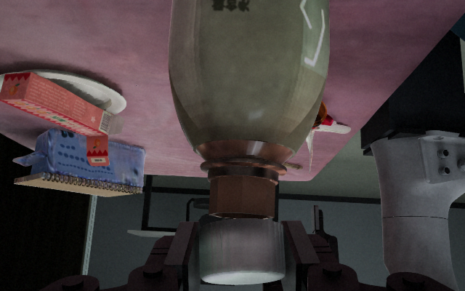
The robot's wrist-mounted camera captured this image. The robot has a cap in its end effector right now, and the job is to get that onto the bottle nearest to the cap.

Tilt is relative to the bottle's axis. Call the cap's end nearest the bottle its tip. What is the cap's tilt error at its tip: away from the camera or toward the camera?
The tip is off by 10° away from the camera.
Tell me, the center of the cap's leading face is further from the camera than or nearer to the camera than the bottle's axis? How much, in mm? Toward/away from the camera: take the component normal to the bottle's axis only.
Can't tell exactly from this view: probably between 15.0 mm nearer and 1.0 mm further. A closer look or another angle would help.
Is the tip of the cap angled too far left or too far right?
Too far left
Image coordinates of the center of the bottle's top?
[241, 216]
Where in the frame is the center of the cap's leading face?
[241, 229]
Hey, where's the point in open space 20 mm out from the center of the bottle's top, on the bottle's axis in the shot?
[238, 274]
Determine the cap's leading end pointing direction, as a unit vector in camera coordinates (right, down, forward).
[-0.03, -0.91, 0.42]
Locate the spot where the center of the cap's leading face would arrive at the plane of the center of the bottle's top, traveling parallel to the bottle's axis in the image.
[241, 214]
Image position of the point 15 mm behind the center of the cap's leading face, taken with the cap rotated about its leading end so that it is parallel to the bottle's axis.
[239, 275]
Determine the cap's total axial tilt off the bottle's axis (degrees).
11°
